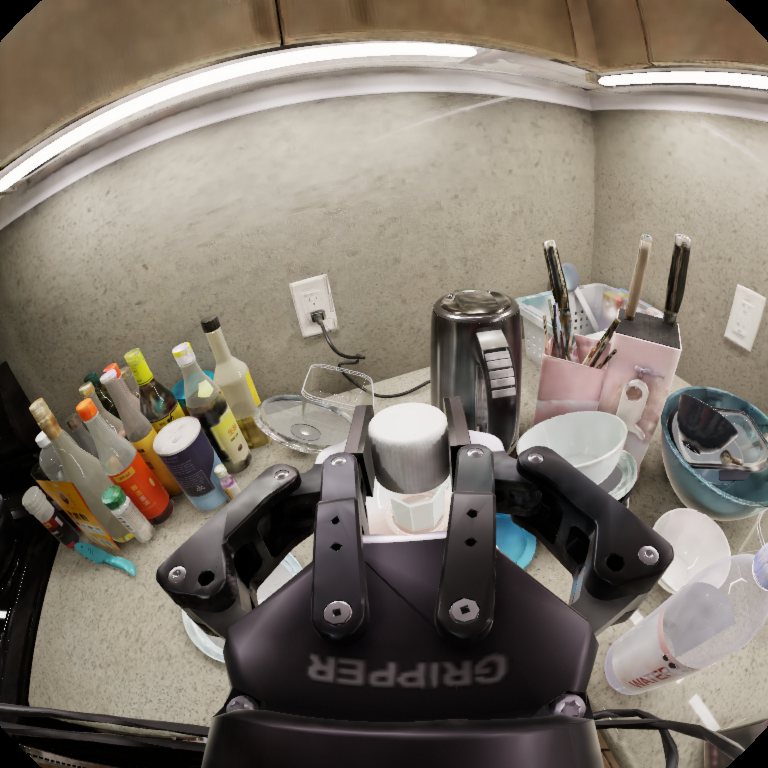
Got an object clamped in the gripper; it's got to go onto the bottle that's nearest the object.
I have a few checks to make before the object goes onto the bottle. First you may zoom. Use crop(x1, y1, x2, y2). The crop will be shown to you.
crop(320, 420, 480, 580)
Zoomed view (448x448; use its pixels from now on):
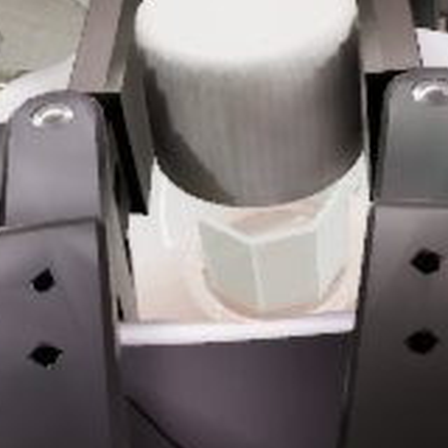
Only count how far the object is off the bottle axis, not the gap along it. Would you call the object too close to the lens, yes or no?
Yes
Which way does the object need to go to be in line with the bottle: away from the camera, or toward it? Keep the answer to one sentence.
It needs to go away from the camera.
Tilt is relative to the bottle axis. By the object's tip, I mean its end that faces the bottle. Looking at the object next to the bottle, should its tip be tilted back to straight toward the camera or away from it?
Its tip should be tilted back away from the camera.
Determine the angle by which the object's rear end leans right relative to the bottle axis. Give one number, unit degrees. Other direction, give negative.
1
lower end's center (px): (260, 137)
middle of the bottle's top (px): (266, 178)
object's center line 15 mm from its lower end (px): (251, 55)
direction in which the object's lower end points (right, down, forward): [0.13, 0.90, 0.42]
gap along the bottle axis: 15.5 mm
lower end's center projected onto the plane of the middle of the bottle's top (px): (267, 200)
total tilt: 9 degrees
